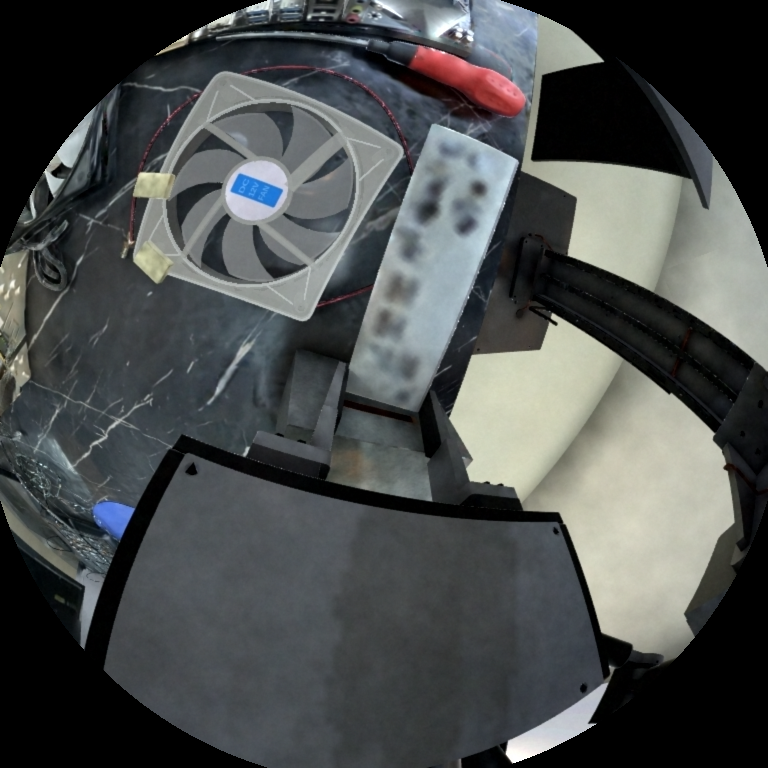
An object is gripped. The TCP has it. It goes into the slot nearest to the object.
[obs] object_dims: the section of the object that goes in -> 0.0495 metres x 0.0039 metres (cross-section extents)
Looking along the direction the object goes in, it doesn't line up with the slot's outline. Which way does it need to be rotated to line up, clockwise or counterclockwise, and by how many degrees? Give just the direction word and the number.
counterclockwise 15
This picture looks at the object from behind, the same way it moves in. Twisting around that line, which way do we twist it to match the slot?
Counterclockwise.
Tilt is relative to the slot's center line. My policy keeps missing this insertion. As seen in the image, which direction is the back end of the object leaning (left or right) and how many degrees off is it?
Left, 7 degrees
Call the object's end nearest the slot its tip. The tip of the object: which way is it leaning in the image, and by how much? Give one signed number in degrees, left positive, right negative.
-7°
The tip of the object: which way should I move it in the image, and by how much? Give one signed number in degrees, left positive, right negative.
7°
